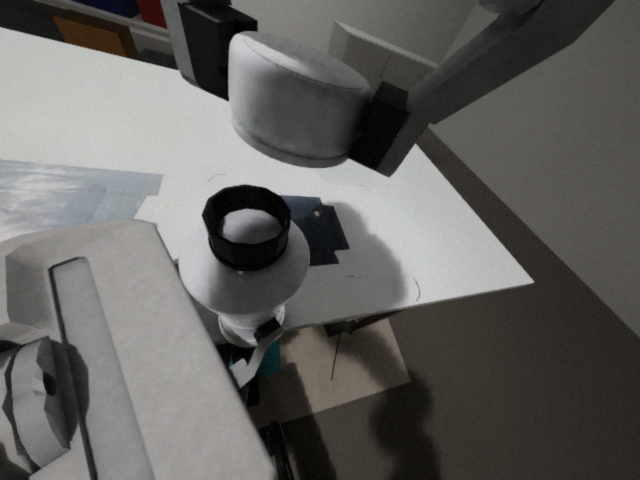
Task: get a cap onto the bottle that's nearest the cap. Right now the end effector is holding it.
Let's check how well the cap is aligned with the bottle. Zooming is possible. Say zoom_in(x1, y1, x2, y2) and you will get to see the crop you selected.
zoom_in(80, 30, 400, 350)
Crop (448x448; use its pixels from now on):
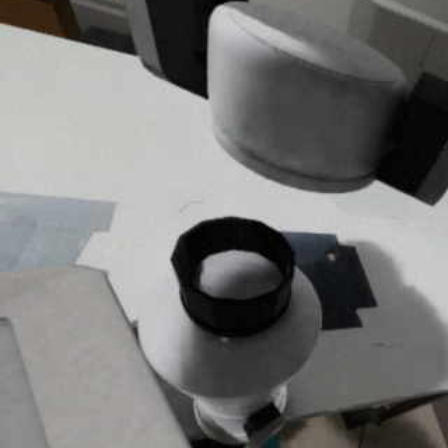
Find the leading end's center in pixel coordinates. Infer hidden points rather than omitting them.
(302, 142)
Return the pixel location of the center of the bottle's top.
(238, 255)
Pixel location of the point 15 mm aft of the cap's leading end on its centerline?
(316, 66)
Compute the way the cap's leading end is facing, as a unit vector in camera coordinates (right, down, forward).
[-0.28, 0.57, 0.78]
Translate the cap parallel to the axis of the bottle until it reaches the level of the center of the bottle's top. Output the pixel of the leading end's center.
(286, 236)
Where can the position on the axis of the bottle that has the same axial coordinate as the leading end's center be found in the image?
(235, 153)
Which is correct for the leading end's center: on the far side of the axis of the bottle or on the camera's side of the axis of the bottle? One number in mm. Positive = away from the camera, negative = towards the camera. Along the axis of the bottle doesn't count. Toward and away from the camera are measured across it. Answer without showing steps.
11.0
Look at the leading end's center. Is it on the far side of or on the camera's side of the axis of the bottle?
Far side
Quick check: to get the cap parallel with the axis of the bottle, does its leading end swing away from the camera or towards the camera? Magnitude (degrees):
Away, 0.2°
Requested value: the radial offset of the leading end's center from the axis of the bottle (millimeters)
17.9 mm
